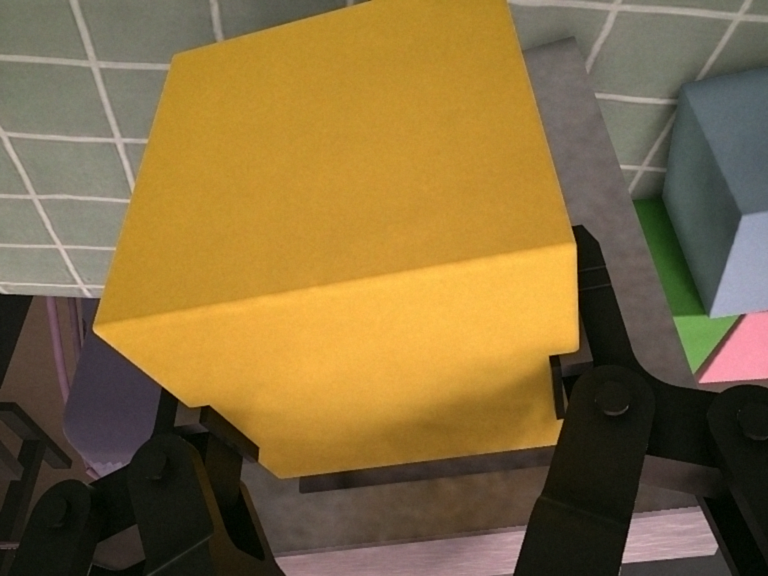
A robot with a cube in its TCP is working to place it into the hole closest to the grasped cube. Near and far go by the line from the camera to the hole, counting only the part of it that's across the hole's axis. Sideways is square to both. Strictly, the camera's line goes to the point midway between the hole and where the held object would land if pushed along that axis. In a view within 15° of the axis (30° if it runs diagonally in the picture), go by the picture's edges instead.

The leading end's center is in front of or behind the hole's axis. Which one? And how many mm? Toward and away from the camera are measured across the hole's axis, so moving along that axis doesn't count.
In front, 4.5 mm
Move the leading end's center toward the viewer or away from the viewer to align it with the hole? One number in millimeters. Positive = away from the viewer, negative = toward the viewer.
4.5
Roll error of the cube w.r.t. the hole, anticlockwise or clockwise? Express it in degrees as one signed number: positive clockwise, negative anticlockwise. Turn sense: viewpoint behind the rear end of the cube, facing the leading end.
-1
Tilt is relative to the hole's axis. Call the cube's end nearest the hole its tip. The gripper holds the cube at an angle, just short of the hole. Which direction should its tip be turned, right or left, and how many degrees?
Right, 3 degrees
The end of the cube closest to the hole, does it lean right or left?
It leans left.
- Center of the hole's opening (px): [421, 353]
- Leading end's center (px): [412, 332]
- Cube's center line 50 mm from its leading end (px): [356, 204]
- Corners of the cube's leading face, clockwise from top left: [292, 253], [525, 204], [582, 442], [278, 483]
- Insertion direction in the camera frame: [0.31, 0.53, 0.79]
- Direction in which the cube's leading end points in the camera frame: [0.26, 0.56, 0.79]
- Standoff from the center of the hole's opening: 19.0 mm
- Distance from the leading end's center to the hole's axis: 4.6 mm
